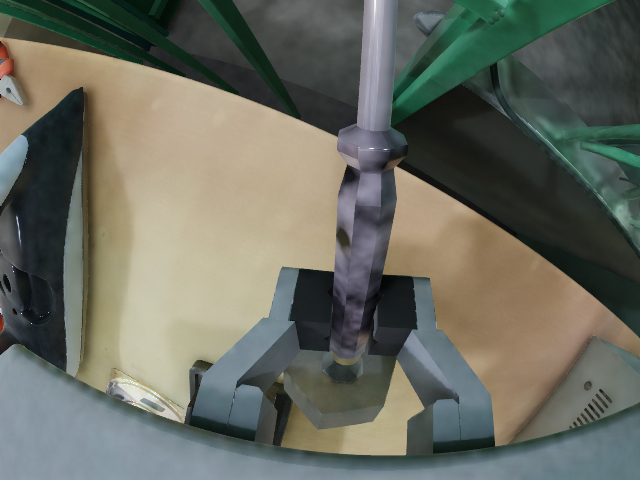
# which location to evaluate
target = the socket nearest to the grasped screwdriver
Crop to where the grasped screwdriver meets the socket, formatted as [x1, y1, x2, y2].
[280, 250, 440, 410]
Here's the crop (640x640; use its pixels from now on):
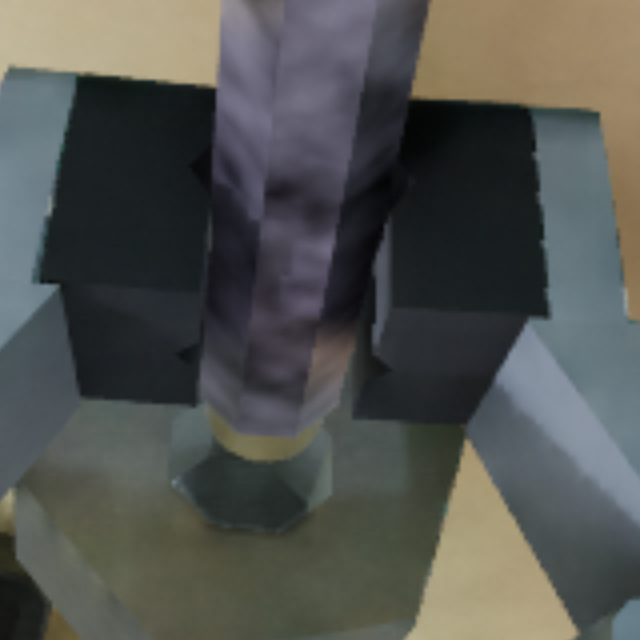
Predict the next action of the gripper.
Tilt the grasped screwdriver's back end 3° to the right and 5° further from the camera, pivoting on its leading end. Then guide it straight in.
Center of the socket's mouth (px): [251, 457]
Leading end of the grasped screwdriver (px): [264, 414]
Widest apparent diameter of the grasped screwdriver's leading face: 117 px
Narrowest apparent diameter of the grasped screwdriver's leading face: 100 px
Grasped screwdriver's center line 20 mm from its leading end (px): [284, 281]
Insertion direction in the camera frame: [-0.08, 0.81, 0.58]
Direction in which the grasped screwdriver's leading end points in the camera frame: [0.00, 0.78, 0.63]
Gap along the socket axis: 8.7 mm
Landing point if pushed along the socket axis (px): [249, 464]
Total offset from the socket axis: 0.7 mm
